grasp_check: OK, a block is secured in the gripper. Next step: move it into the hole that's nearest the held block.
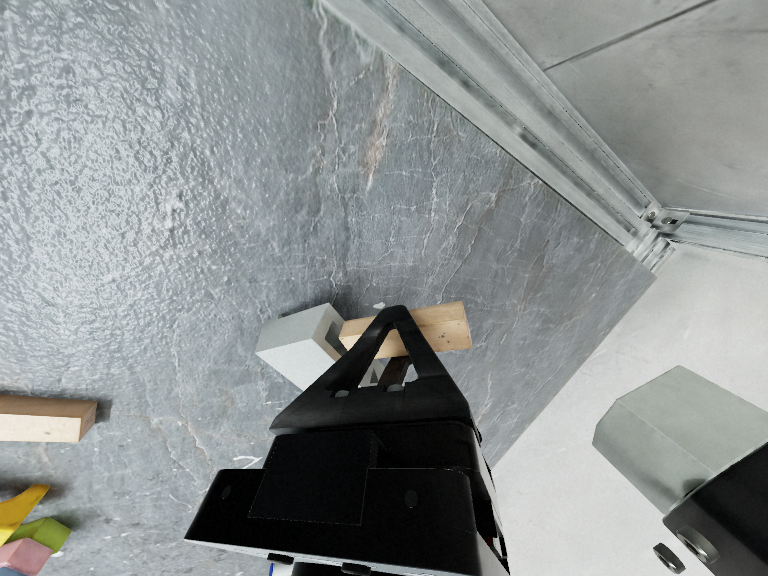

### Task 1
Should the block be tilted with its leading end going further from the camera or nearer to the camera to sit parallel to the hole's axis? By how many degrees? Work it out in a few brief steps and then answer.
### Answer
Leading end at (349, 341)
50 mm back along its center line: (423, 330)
If it were straight, that would be at (419, 325)
The difference has a component of 3.2 px further from the camera
At about 0.57 px/mm, that's 3.2 / 0.57 = 5.6 mm
Its rear end leans asin(5.6 / 50) = 6° that way, so its leading end points nearer to the camera
Final answer: 6 deg further
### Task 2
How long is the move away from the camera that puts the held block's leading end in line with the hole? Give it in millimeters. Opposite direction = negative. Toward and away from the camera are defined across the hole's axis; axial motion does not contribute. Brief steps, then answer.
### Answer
Leading end at (349, 341), hole at (340, 341)
Gap along the axis ≈ 3.0 mm
Pushed straight in, it lands at (346, 342)
Its miss has a component of 5.7 px further from the camera
Scale that way ≈ 0.95 px/mm
Offset = 5.7 / 0.95 = 6.0 mm
Final answer: -6.0
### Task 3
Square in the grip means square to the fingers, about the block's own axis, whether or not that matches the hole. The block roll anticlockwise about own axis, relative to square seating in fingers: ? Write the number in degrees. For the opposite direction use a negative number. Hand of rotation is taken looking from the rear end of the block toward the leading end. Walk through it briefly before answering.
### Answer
Across its leading end, its midline runs from (346, 350) to (352, 332)
Square in the fingers, that would run from (346, 350) to (352, 332)
So it's rolled about 0°
Final answer: 0
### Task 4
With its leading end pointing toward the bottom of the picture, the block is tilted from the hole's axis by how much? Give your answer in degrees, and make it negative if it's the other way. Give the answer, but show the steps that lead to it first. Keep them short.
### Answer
Leading end at (349, 341)
50 mm back along its center line: (423, 330)
If it were straight, that would be at (419, 325)
The difference has a component of 6.3 px toward the bottom of the picture
At about 1.75 px/mm, that's 6.3 / 1.75 = 3.6 mm
Its rear end leans asin(3.6 / 50) = 4° that way, so its leading end points toward the top of the picture
Final answer: -4
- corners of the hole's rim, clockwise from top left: (332, 320), (353, 343), (347, 362), (324, 338)
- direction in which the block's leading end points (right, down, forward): [-0.92, 0.20, 0.34]
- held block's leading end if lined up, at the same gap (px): (343, 340)
